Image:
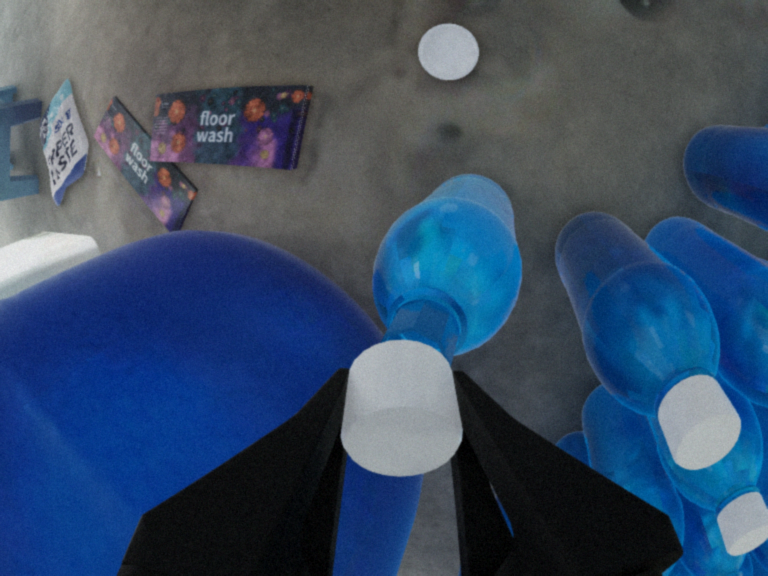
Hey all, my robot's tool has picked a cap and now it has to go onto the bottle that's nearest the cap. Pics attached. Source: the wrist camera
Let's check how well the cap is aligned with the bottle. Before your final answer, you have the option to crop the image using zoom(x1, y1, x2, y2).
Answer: zoom(310, 290, 490, 470)
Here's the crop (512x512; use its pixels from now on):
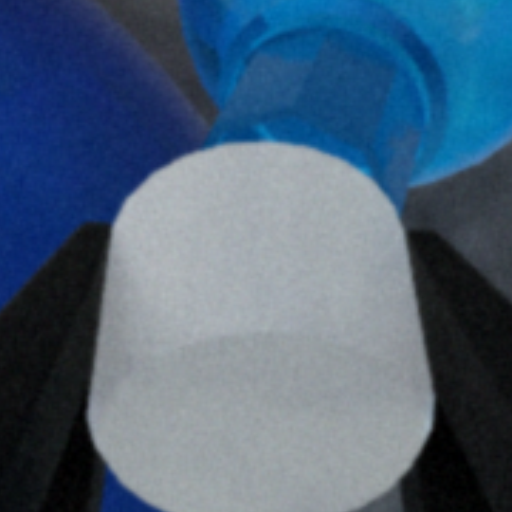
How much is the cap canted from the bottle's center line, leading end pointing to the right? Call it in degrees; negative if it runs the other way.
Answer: -17
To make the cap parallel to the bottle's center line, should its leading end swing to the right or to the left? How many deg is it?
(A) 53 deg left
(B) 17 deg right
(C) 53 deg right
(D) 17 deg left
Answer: B
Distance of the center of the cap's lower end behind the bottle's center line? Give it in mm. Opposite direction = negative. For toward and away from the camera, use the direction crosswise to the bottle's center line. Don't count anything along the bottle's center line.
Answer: -1.6
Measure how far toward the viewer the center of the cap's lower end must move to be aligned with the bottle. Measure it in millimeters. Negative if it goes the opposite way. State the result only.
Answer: -1.6
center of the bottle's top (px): (290, 202)
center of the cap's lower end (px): (257, 260)
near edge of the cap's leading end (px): (306, 146)
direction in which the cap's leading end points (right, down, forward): [0.02, -0.48, 0.88]
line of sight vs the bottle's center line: 35 deg
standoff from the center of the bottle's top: 14.3 mm
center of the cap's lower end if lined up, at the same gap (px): (259, 274)
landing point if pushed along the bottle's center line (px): (288, 189)
